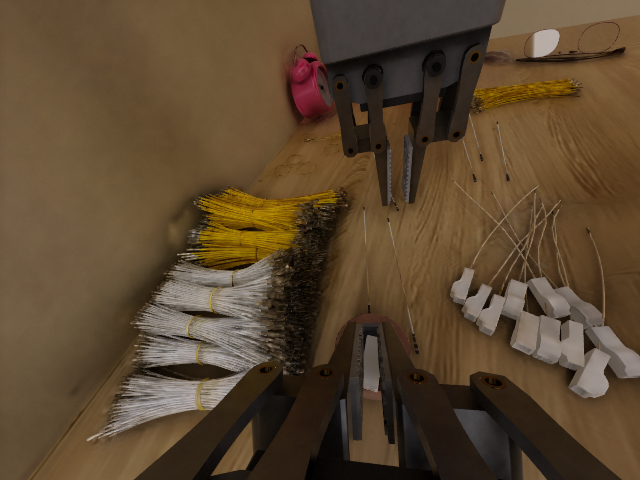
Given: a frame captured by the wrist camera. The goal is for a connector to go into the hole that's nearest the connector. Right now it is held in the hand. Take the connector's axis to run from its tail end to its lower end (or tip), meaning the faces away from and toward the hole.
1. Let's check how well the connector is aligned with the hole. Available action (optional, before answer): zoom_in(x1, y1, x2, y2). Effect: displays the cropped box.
zoom_in(290, 290, 440, 440)
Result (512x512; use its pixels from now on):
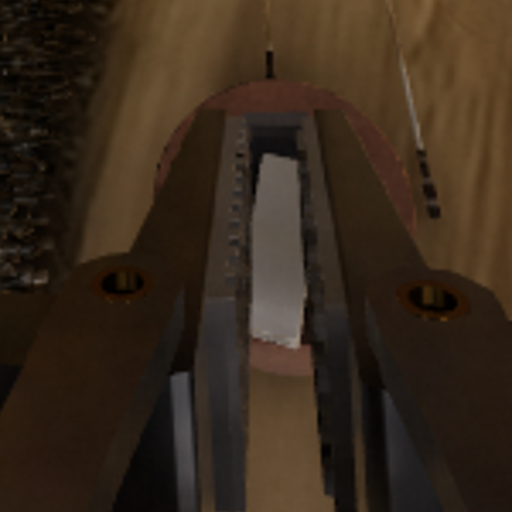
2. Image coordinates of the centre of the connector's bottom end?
(280, 251)
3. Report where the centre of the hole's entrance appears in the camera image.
(279, 199)
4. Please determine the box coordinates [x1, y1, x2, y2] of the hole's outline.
[247, 124, 315, 285]
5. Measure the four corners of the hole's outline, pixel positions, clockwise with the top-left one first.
(247, 124), (303, 125), (315, 285), (251, 282)
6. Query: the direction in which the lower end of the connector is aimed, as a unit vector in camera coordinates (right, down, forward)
[0.18, 0.66, 0.73]
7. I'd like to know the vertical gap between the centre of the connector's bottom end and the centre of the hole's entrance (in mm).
6.6
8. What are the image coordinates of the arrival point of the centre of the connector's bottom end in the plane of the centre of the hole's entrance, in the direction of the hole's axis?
(282, 262)
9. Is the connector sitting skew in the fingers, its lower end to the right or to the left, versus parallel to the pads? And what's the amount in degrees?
0°
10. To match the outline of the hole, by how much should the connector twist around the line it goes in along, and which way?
Anticlockwise, 12°.
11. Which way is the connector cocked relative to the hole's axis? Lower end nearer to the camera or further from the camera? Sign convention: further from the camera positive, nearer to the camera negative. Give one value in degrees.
0
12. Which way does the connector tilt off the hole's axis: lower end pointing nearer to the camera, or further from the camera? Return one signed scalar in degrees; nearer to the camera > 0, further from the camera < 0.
0
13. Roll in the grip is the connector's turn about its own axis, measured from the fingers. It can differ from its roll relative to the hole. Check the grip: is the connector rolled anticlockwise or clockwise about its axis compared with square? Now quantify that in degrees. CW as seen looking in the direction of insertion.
12° clockwise
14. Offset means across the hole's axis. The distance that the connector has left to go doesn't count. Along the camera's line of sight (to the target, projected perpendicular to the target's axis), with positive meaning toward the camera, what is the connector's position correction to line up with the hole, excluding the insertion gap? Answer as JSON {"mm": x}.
{"mm": -10.4}
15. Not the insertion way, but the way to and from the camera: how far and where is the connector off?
10.4 mm too close to the camera
